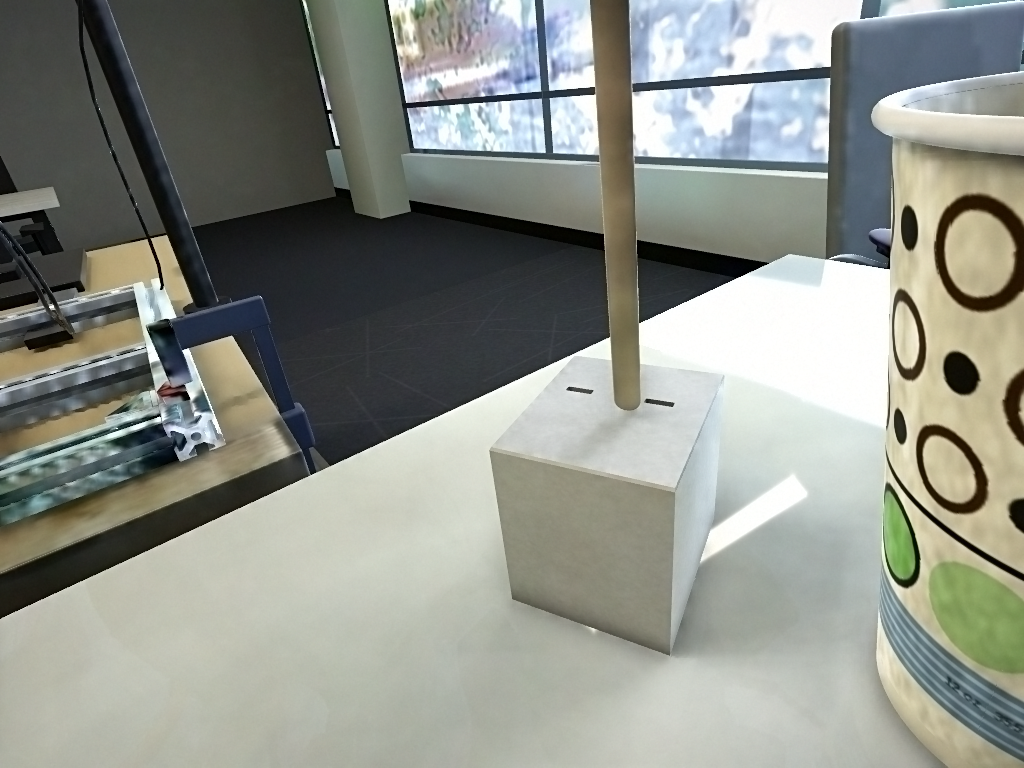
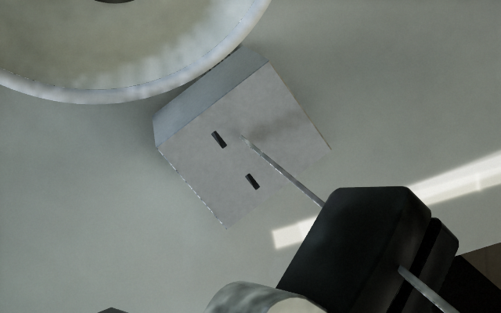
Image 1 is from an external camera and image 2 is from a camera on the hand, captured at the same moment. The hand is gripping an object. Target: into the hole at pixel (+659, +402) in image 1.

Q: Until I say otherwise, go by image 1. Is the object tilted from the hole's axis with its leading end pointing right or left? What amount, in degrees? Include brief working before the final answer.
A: Leading end at (627, 409)
50 mm back along its center line: (618, 202)
If it were straight, that would be at (624, 196)
The difference has a component of 5.4 px left
At about 5.16 px/mm, that's 5.4 / 5.16 = 1.0 mm
Its back end leans asin(1.0 / 50) = 1° that way, so its leading end points right
Final answer: Right, 1 degree
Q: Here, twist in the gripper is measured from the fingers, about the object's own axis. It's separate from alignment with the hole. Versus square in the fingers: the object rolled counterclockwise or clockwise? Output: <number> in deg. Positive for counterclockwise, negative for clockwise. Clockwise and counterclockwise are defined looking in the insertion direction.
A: 1
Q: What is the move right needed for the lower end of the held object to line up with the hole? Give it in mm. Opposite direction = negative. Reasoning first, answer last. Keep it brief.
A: Leading end at (627, 409), hole at (659, 402)
Gap along the axis ≈ 1.2 mm
Pushed straight in, it lands at (628, 413)
Its miss has a component of 31.3 px left
Scale that way ≈ 4.19 px/mm
Offset = 31.3 / 4.19 = 7.5 mm
Final answer: 7.5
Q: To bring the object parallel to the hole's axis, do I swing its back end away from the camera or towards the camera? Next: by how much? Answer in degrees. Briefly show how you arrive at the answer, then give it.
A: If it were straight, the object would be seen about 59° from end-on
It's seen about 54° from end-on
Its back end leans 59 - 54 = 5° towards the camera, so its leading end points away from the camera
Final answer: Away, 5 degrees
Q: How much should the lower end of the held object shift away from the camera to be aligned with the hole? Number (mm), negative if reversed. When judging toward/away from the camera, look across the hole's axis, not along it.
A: 5.3
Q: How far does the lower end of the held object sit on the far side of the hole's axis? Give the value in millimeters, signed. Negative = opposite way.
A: -5.3
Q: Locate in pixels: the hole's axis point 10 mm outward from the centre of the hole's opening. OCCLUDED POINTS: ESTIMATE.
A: (659, 366)
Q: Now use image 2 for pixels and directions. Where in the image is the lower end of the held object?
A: (244, 139)
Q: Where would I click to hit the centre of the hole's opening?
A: (219, 139)
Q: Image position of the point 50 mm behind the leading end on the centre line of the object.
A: (291, 178)
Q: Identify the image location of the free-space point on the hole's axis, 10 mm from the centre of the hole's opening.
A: (223, 147)
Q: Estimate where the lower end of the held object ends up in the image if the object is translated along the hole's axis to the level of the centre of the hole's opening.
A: (243, 139)
